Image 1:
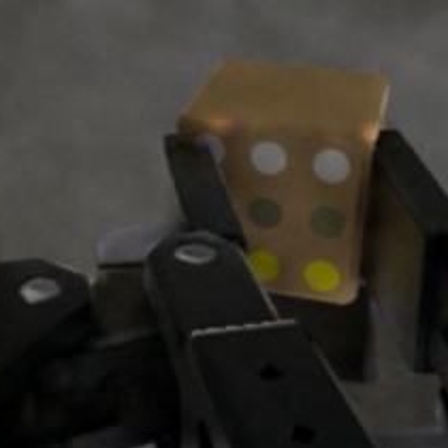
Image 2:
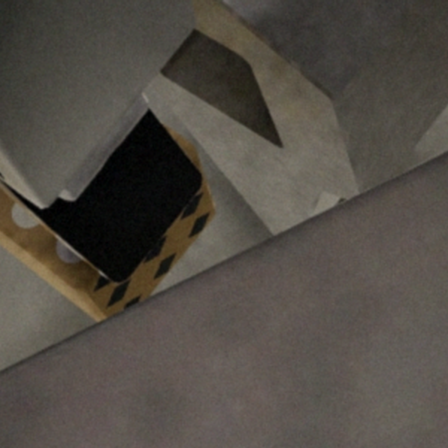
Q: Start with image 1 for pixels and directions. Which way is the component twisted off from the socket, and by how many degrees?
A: Clockwise, 8°
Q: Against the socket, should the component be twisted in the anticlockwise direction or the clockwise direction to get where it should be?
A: anticlockwise
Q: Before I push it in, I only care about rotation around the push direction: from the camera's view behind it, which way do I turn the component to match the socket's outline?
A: Counterclockwise
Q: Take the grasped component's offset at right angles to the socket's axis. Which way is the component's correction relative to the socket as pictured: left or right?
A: Right
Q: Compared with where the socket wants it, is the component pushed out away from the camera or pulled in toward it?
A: Pulled in
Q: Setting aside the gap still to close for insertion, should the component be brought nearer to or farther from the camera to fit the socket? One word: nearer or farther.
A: farther
